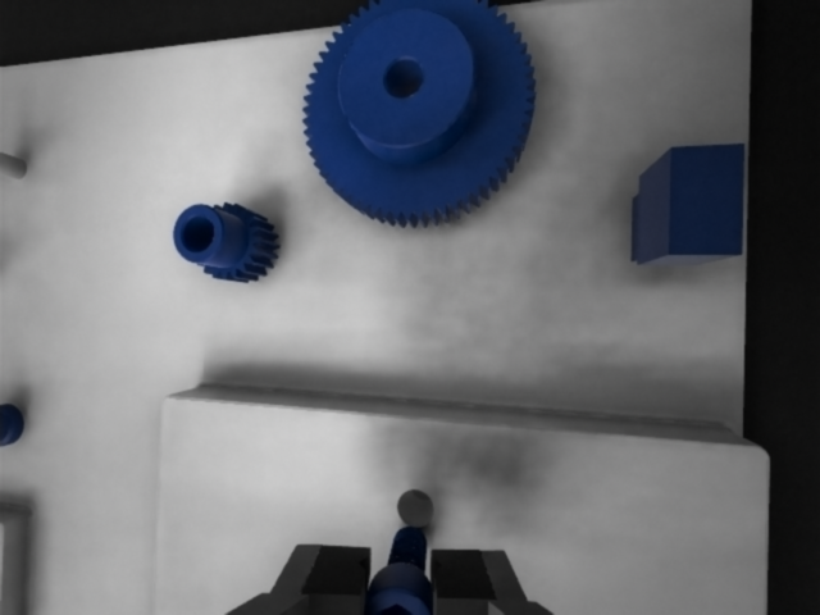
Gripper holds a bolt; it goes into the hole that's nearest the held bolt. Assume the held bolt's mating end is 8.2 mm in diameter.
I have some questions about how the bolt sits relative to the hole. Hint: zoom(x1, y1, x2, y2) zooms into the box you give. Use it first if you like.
zoom(290, 405, 500, 615)
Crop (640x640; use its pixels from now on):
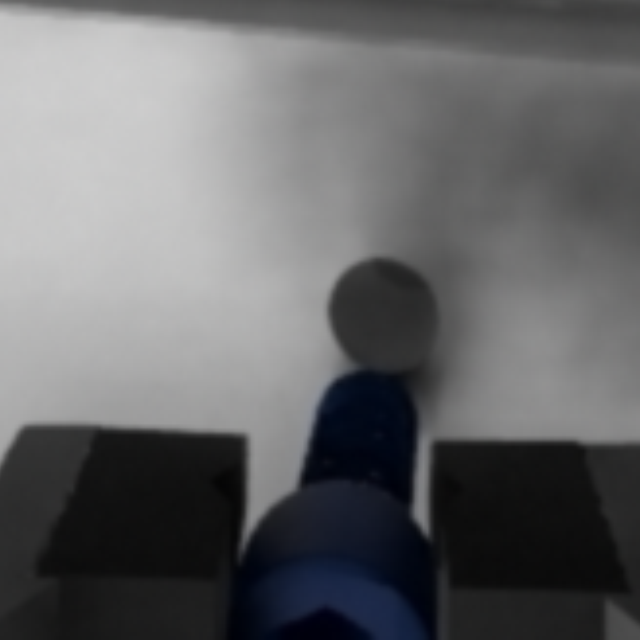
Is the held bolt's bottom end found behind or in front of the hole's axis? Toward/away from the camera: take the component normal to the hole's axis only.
Behind
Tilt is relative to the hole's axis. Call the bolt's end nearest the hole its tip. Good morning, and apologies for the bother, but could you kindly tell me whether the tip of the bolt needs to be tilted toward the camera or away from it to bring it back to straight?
Toward
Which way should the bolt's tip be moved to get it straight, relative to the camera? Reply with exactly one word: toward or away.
toward
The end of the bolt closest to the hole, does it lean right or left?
It leans left.
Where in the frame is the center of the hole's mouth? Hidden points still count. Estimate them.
[384, 315]
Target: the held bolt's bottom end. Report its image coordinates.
[367, 420]
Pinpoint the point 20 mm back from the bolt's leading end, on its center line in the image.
[340, 584]
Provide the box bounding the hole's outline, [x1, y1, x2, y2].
[329, 259, 439, 371]
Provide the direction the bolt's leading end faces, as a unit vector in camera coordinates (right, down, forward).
[0.08, 0.09, 0.99]
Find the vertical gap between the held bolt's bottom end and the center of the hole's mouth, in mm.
1.4 mm
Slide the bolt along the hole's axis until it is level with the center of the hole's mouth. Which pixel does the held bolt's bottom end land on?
[370, 410]
